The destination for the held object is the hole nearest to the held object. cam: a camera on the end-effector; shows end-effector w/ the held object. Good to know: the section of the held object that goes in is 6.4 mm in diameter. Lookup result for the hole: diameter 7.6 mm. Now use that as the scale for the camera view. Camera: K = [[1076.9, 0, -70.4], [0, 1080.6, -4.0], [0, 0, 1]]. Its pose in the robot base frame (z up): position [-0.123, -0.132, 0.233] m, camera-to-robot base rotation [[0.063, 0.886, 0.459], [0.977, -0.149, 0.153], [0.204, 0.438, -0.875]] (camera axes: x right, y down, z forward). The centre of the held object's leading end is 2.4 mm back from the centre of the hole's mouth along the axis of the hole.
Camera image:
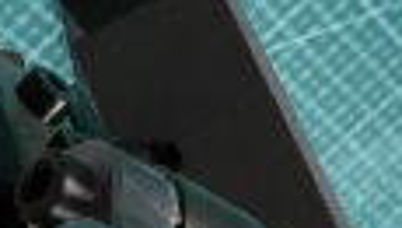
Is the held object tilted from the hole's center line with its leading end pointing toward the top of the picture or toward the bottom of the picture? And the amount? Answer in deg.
Can't tell exactly from this view: somewhere between 18° up and 55° down. I'd look again from closer, or from another side.
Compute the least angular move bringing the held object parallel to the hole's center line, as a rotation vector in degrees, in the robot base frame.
[-3, -3, -7]
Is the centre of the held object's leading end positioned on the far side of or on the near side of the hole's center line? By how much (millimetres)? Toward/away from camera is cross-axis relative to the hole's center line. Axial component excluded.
Far side, 3.6 mm
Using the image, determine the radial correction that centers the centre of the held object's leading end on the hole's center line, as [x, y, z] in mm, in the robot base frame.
[-1.0, 3.1, 2.1]
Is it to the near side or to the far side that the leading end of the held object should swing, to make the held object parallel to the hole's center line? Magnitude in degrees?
Hard to tell from this view: somewhere between 6° to the near side and 67° to the far side. I'd look again from closer, or from another side.
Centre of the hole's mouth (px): (161, 157)
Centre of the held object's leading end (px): (138, 156)
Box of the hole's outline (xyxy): [142, 137, 180, 177]
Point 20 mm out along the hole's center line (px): (126, 142)
